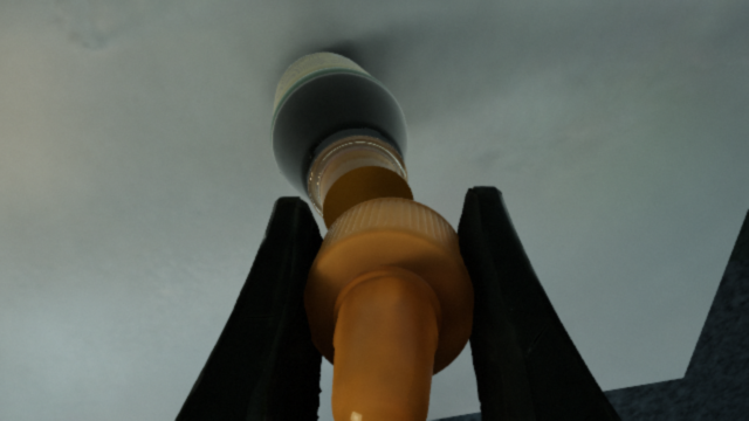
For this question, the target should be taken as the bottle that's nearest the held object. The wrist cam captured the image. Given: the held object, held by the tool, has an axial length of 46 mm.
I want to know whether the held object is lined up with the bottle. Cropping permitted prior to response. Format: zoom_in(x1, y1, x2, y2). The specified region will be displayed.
zoom_in(230, 31, 620, 421)
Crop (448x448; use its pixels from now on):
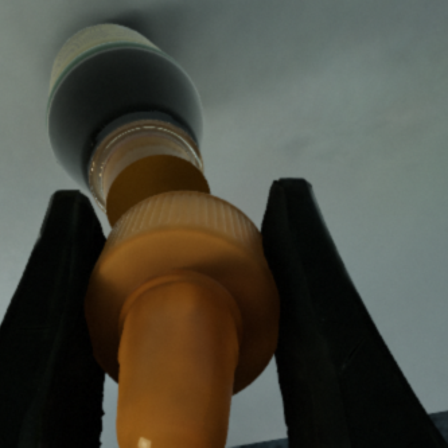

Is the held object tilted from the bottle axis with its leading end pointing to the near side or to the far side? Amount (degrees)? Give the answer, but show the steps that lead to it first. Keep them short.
Leading end at (185, 271)
30 mm back along its center line: (176, 365)
If it were straight, that would be at (234, 393)
The difference has a component of 39.8 px to the near side
At about 5.72 px/mm, that's 39.8 / 5.72 = 7.0 mm
Its rear end leans asin(7.0 / 30) = 13° that way, so its leading end points to the far side
So: far side, 13°

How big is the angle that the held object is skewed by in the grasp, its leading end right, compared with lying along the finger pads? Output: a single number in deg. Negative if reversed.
1

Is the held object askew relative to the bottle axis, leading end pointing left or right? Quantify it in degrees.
right, 10°

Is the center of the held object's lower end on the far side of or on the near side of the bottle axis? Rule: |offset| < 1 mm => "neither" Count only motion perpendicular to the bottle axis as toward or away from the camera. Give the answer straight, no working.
neither

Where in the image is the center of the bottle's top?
(159, 205)

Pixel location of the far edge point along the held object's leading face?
(210, 343)

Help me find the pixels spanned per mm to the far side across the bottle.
3.8

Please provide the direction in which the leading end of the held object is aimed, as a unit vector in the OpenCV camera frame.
[0.07, -0.27, 0.96]

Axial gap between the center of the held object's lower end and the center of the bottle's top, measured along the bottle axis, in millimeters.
29.8 mm

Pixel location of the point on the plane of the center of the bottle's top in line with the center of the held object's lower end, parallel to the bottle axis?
(157, 204)
